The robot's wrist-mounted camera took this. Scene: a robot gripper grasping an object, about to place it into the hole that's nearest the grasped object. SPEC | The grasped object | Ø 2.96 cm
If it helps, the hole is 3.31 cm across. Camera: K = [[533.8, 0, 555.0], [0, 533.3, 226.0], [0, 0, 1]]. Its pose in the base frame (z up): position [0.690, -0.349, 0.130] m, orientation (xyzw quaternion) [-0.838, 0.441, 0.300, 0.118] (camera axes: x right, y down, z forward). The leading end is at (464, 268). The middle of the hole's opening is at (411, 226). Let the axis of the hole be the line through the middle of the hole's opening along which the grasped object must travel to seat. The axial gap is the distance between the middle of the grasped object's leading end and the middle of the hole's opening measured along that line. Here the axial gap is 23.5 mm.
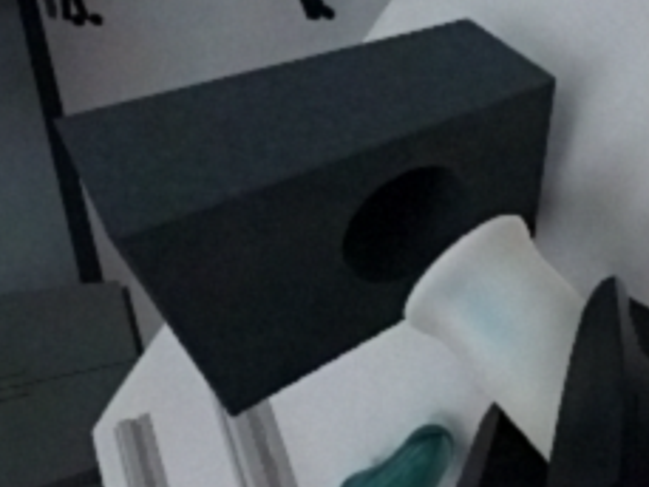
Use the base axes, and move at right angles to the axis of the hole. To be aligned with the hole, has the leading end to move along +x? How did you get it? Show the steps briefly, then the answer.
Move right ≈ -2.2 mm, along [0.78, 0.00, -0.63]
Move farther from the camera ≈ 8.9 mm, along [-0.63, 0.00, -0.78]
x: -2.2 × 0.78 + 8.9 × -0.63 = -7.3 mm
So: No
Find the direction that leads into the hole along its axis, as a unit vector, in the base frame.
[0.00, 1.00, 0.00]
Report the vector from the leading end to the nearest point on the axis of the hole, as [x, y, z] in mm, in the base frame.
[-7.3, 0.0, -5.6]
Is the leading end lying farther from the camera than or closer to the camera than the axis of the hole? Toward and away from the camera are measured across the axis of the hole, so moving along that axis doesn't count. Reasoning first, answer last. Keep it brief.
Leading end at (464, 268), hole at (411, 226)
Gap along the axis ≈ 23.5 mm
Pushed straight in, it lands at (401, 201)
Its miss has a component of 25.9 px closer to the camera
Scale that way ≈ 2.89 px/mm
Offset = 25.9 / 2.89 = 9.0 mm
So: Closer
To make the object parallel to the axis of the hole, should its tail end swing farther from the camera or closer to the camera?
Closer
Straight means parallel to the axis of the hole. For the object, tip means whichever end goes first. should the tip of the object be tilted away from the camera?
yes
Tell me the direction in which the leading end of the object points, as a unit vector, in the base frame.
[0.15, 0.97, 0.17]
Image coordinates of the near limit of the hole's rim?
(375, 190)
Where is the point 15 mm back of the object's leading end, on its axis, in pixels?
(515, 323)
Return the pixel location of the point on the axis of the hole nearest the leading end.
(471, 291)
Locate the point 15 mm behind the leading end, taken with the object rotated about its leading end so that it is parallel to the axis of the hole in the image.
(512, 318)
